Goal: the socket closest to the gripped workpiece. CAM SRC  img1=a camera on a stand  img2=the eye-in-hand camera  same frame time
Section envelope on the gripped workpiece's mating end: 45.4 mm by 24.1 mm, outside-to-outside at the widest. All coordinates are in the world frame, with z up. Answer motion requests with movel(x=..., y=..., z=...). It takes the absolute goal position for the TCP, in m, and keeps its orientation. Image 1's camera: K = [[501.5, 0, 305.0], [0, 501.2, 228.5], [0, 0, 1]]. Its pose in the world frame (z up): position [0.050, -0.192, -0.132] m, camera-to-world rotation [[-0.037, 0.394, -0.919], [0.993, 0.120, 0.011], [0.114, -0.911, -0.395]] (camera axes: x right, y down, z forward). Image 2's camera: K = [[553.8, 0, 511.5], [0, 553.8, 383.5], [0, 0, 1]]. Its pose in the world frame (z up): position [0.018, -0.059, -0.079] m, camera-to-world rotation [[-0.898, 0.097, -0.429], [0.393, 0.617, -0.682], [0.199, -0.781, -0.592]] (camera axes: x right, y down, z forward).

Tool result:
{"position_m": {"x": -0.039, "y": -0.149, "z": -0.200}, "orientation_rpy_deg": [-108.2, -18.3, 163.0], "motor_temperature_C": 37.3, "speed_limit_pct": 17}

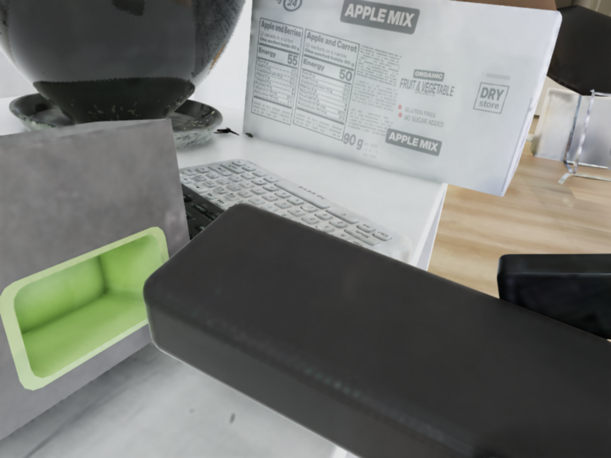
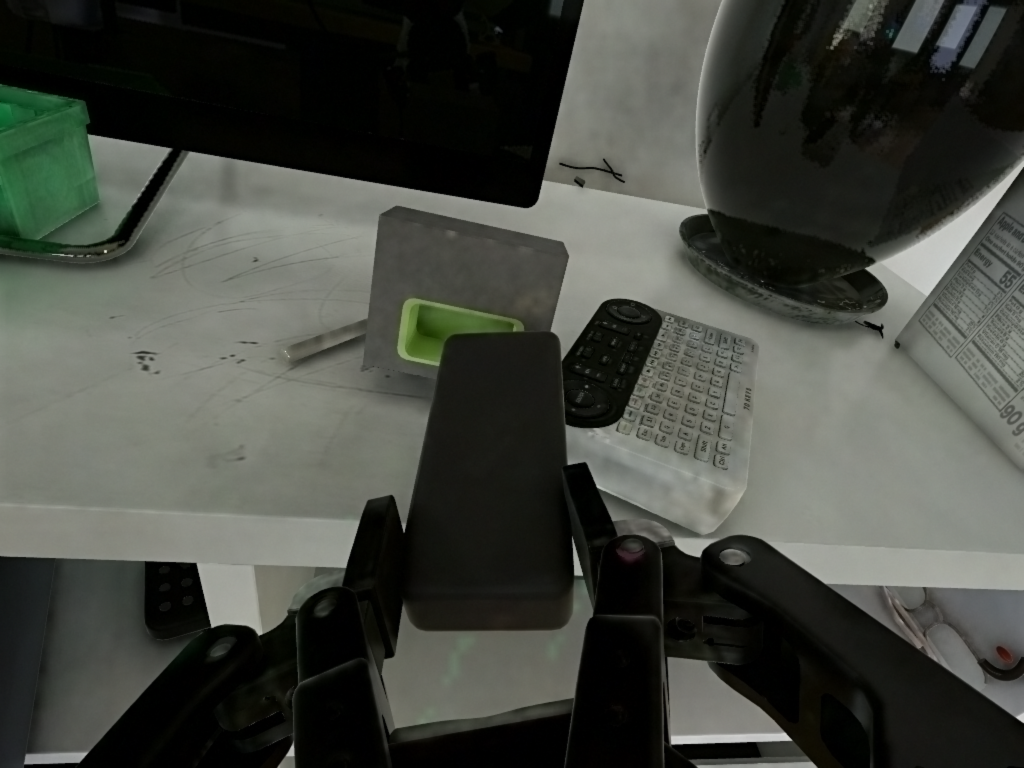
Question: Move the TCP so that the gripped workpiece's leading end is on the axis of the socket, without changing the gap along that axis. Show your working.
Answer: Now at {"x": -0.039, "y": -0.149, "z": -0.200}
Move by {"x": 0.017, "y": -0.008, "z": -0.005}
x: -0.039 + 0.017 = -0.022
y: -0.149 - 0.008 = -0.157
z: -0.200 - 0.005 = -0.205
Answer: movel(x=-0.022, y=-0.157, z=-0.205)

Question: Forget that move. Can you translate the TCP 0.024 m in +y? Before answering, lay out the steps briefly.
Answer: Now at {"x": -0.039, "y": -0.149, "z": -0.200}
Move by {"x": 0.000, "y": 0.024, "z": 0.000}
x: -0.039 + 0.000 = -0.039
y: -0.149 + 0.024 = -0.125
z: -0.200 + 0.000 = -0.200
Answer: movel(x=-0.039, y=-0.125, z=-0.200)
